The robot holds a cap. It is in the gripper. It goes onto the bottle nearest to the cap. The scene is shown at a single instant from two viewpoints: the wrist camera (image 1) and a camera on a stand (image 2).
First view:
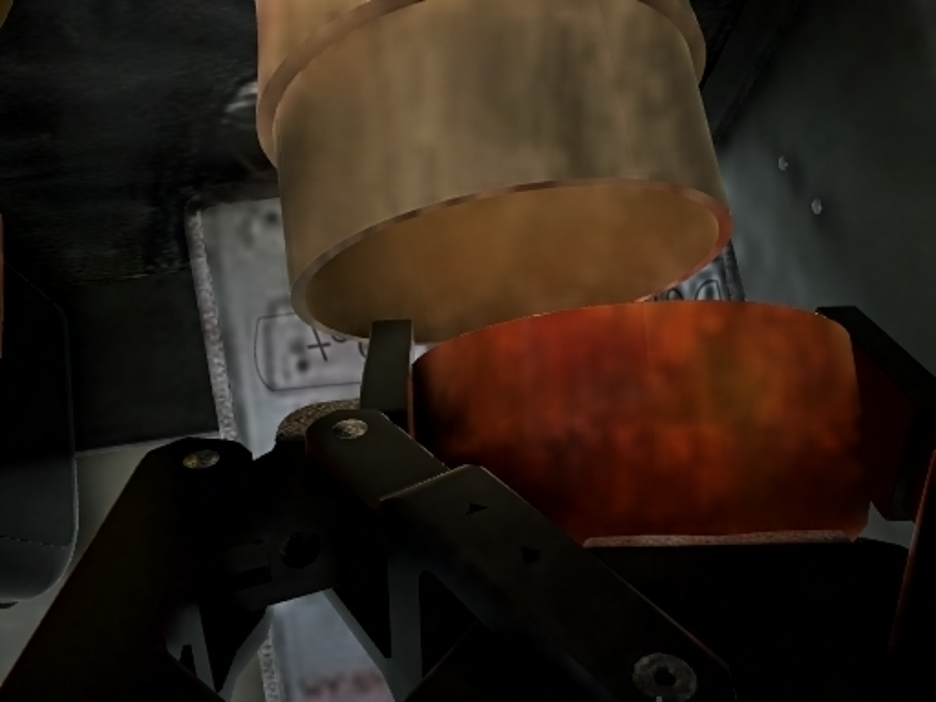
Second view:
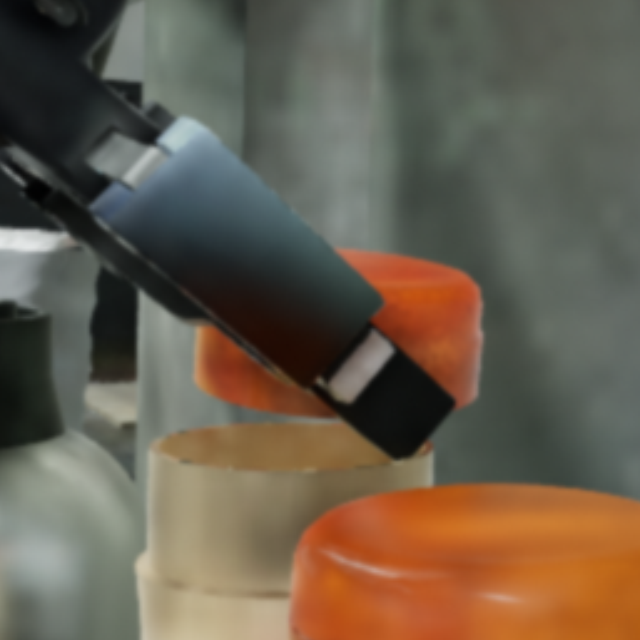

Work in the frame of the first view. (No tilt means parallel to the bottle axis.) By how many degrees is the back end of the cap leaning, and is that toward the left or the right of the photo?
7°, toward the left.

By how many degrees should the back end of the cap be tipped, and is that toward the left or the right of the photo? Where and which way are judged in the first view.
7°, toward the right.

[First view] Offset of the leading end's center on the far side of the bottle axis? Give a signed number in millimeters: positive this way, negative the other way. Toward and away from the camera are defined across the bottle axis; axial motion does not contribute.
+22

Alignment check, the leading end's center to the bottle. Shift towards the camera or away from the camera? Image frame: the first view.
Towards

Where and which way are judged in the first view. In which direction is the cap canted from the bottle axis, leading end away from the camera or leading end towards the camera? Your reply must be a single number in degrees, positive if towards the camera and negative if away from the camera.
-1

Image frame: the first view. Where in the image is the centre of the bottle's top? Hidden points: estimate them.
(510, 280)

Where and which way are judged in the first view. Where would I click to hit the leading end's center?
(620, 367)

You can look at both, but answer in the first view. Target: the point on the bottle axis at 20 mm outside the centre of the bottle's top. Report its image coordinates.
(532, 402)

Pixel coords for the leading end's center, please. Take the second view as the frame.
(339, 383)

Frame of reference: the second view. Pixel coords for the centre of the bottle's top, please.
(295, 444)

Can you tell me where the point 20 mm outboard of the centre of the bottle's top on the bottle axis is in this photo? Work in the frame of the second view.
(298, 367)

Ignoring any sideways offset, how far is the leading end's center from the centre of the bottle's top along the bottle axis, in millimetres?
12 mm

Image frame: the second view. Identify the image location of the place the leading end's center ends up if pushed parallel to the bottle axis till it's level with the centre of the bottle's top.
(338, 428)

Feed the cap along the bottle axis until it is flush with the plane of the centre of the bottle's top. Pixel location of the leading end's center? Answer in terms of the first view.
(606, 301)

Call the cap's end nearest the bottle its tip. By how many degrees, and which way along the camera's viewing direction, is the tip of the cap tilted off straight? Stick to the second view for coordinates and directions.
6° away from the camera

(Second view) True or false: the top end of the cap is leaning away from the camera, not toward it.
False

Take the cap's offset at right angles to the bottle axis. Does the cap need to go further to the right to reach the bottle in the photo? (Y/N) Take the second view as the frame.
N

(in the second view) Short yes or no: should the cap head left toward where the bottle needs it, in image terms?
Yes
